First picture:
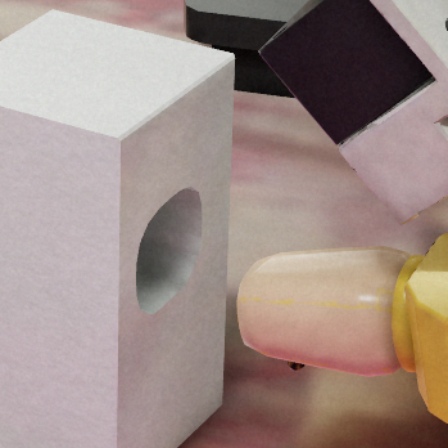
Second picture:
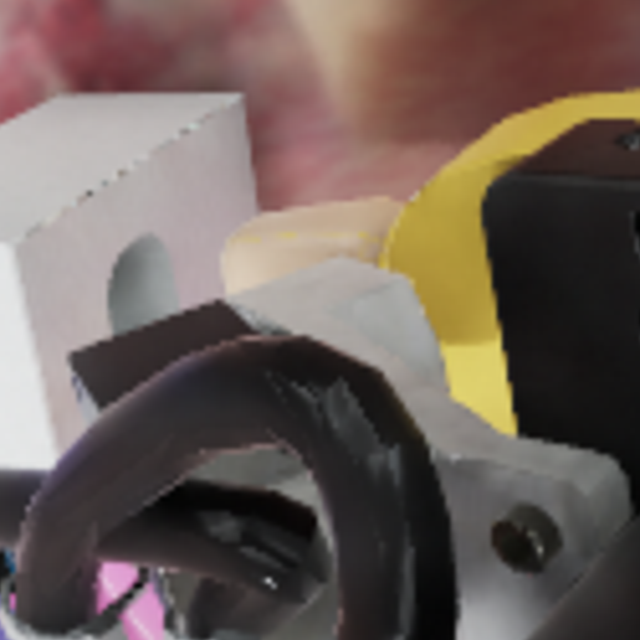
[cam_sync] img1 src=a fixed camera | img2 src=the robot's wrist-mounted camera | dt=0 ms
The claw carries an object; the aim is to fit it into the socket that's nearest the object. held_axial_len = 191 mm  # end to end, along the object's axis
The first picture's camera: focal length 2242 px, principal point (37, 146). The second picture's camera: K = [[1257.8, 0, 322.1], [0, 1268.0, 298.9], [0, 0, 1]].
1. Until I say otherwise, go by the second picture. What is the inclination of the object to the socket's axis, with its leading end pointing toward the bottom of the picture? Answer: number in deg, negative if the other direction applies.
0.1
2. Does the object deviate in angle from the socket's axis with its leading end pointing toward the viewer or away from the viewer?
Away
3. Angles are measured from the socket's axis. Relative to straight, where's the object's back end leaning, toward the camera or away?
It's leaning toward the camera.
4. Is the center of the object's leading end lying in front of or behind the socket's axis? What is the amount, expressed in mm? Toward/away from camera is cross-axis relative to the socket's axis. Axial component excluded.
Behind, 7 mm
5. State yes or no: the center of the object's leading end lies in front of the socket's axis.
No
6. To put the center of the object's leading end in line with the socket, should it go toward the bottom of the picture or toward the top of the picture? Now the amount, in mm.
Down, 8 mm
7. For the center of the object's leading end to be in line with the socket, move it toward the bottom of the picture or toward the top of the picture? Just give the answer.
Down
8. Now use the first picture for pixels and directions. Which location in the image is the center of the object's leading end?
(251, 302)
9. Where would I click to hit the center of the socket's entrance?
(169, 249)
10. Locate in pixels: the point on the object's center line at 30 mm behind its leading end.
(385, 311)
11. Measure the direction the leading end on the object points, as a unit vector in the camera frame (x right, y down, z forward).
[-0.87, -0.03, 0.49]
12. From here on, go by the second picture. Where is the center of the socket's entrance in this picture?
(145, 311)
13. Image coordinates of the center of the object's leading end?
(248, 273)
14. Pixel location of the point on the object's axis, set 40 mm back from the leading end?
(434, 279)
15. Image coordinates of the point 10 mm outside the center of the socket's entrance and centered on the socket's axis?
(192, 314)
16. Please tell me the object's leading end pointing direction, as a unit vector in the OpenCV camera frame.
[-0.83, -0.04, 0.56]
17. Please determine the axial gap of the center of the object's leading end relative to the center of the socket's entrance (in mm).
18 mm
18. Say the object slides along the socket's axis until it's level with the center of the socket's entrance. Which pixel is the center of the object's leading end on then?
(165, 269)
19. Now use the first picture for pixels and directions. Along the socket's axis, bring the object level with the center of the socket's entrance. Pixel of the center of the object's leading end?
(179, 280)
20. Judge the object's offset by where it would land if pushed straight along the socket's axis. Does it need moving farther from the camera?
No.
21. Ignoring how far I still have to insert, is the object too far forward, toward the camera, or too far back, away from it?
It's too far back.
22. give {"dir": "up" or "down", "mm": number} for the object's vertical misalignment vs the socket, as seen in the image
{"dir": "down", "mm": 6}
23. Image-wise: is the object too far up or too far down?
Too far down
